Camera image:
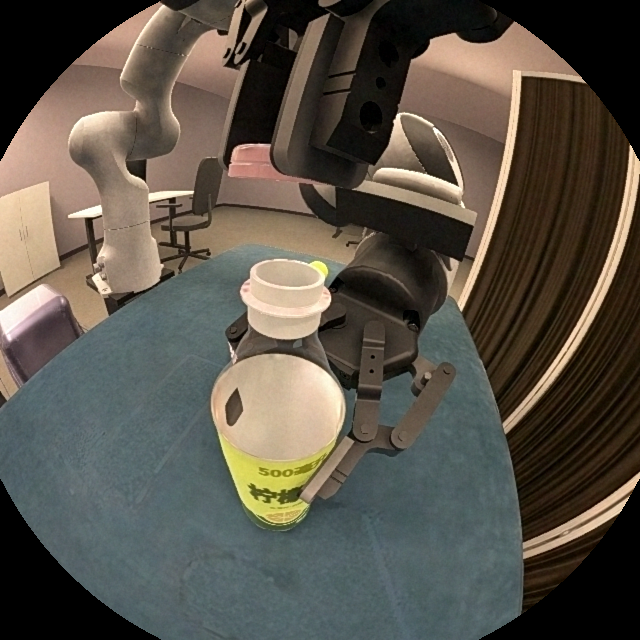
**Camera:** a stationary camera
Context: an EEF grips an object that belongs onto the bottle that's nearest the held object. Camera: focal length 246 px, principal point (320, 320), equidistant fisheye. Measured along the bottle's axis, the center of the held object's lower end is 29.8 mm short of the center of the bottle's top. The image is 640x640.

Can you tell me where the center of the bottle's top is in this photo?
(287, 271)
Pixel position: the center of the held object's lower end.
(281, 179)
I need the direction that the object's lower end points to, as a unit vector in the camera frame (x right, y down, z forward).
[-0.16, 0.82, 0.54]
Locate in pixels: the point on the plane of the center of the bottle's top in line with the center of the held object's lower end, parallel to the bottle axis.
(271, 278)
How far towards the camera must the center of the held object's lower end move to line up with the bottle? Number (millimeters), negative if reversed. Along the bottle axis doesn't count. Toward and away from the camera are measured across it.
-6.1
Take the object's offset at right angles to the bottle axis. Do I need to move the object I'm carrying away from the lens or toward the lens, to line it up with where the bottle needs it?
I need to move it away from the lens.
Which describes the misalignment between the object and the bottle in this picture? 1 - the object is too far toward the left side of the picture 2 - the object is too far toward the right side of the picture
1
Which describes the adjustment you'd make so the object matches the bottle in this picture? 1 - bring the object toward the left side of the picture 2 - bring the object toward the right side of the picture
2
